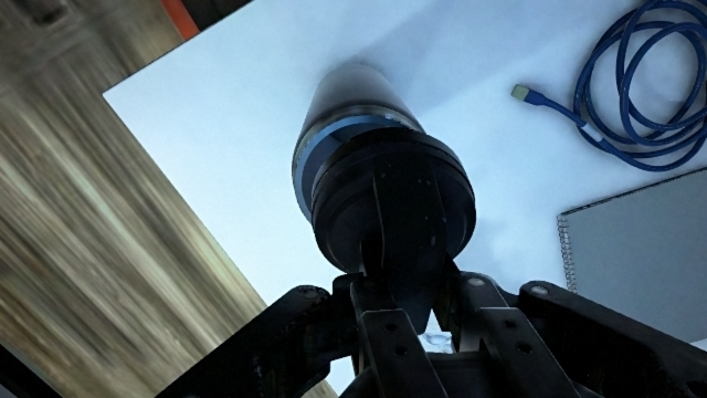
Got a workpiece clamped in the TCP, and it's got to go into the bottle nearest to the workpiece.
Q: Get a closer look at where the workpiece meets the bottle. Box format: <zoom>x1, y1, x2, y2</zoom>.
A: <zoom>180, 50, 470, 340</zoom>
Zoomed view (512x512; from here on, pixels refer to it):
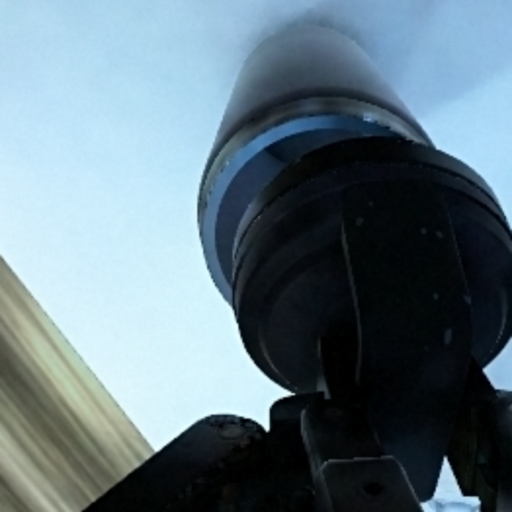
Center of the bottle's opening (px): (328, 239)
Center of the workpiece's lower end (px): (366, 240)
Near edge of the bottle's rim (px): (303, 130)
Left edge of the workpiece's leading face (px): (251, 261)
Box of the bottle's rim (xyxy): [214, 127, 441, 336]
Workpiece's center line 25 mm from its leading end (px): (377, 298)
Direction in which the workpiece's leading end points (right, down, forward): [-0.05, -0.65, 0.76]
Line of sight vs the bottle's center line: 23°
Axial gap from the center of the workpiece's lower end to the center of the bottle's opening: 1.16 cm
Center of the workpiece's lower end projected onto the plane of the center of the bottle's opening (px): (362, 225)
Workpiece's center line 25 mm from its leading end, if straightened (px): (376, 277)
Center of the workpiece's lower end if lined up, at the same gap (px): (330, 254)
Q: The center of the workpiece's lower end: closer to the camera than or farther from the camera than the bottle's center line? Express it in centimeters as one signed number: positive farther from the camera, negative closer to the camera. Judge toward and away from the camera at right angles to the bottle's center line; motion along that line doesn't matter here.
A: -0.23
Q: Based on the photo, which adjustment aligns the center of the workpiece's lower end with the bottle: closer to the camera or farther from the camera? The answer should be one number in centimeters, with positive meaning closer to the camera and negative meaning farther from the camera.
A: -0.23
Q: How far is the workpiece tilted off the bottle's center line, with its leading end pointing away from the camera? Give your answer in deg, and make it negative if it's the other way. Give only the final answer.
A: -16
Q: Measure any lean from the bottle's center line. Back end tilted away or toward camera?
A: away
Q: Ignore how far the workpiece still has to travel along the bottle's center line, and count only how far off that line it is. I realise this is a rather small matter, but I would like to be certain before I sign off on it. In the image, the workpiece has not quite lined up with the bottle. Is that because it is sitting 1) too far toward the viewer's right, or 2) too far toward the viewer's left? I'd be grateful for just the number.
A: 1
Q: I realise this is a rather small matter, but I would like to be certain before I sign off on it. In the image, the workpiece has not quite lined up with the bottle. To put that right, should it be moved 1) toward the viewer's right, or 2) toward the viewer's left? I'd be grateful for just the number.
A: 2
